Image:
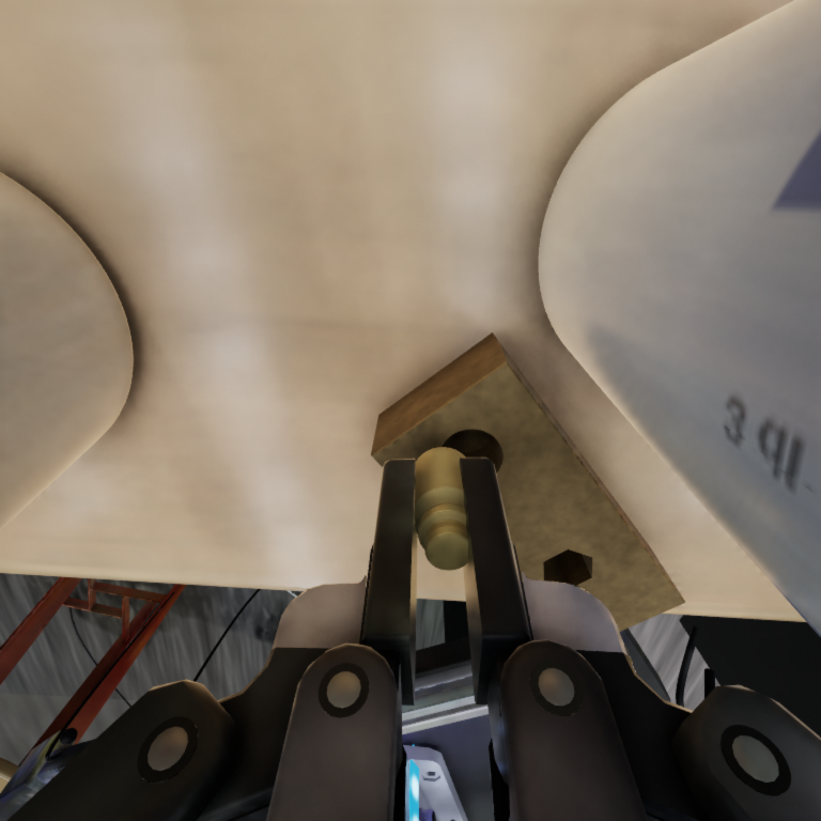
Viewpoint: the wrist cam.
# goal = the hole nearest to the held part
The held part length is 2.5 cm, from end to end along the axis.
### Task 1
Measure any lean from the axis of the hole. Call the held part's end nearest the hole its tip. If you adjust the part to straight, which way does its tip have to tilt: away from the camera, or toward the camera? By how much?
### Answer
Toward the camera, 1.9 degrees
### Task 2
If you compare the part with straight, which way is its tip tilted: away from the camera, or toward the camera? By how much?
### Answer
Away from the camera, 1.9 degrees
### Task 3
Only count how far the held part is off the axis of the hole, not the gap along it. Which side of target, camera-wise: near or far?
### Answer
Near.
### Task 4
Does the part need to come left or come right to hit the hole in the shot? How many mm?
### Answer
Right, 7.0 mm
